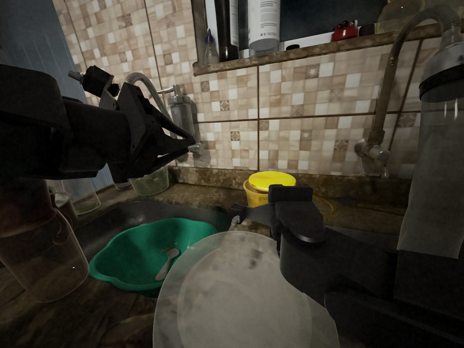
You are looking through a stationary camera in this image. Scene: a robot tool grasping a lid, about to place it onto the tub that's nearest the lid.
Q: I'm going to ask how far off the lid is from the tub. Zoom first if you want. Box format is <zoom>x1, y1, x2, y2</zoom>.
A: <zoom>210, 140, 310, 240</zoom>
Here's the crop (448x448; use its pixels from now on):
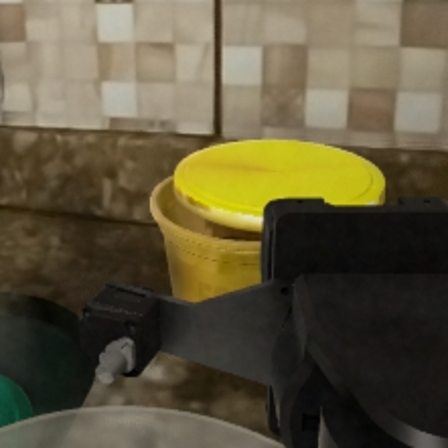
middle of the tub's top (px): [247, 197]
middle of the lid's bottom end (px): [275, 187]
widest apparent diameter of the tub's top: 200 px
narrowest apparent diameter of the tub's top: 84 px
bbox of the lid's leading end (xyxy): [173, 151, 385, 234]
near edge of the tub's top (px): [244, 244]
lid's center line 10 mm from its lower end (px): [276, 171]
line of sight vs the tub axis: 65.1 degrees
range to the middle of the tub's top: 43.0 cm
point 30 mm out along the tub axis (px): [247, 149]
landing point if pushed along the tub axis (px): [275, 197]
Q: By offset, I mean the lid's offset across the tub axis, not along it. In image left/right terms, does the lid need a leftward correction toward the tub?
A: Yes
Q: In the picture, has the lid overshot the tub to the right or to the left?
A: It has overshot to the right.
